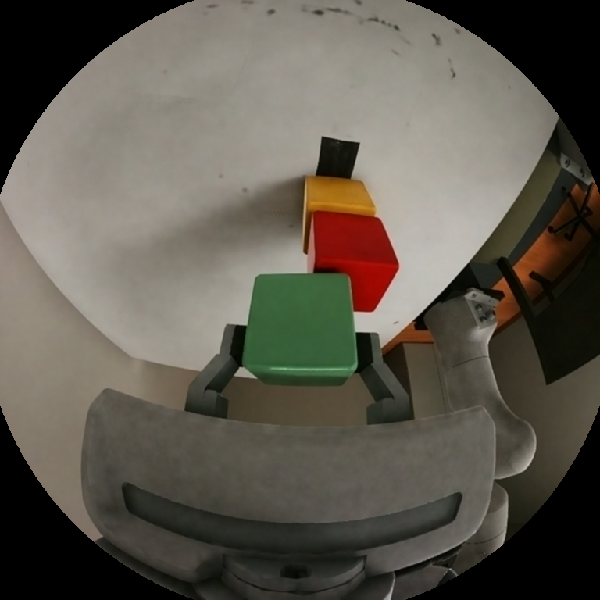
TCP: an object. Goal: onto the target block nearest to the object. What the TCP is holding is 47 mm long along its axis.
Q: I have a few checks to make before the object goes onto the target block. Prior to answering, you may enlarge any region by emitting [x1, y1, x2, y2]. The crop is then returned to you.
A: [110, 220, 400, 510]
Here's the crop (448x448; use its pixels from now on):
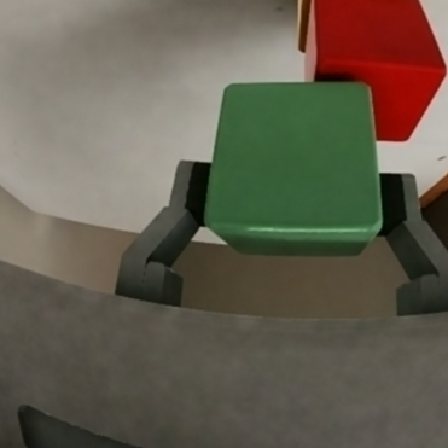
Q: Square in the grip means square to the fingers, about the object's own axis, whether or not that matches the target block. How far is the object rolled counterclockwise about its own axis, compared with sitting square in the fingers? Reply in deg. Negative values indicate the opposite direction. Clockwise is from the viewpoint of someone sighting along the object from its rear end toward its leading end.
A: +6.6
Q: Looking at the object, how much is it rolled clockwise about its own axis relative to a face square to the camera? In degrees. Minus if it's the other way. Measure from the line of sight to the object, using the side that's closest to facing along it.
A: -3.2
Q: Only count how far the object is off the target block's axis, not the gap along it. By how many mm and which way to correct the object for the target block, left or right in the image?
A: 27.2 mm right
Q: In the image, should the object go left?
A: No
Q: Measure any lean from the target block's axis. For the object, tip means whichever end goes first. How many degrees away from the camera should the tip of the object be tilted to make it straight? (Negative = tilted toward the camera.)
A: 3.9°
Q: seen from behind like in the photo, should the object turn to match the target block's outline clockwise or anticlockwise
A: clockwise
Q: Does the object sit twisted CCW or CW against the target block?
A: It sits twisted 6.4° CCW.
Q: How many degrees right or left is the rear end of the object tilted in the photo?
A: 1.6° left.
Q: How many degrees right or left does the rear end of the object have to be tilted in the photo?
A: 1.6° right.
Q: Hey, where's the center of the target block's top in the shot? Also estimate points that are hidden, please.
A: x=371, y=109
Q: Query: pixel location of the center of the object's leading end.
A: x=299, y=118
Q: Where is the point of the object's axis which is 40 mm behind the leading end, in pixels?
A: x=296, y=224
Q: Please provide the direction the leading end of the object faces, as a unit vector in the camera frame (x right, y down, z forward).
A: [0.03, -0.86, 0.51]
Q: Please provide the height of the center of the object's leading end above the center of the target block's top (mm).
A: 2.3 mm
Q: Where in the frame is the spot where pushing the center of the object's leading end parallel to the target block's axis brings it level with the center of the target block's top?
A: x=299, y=113
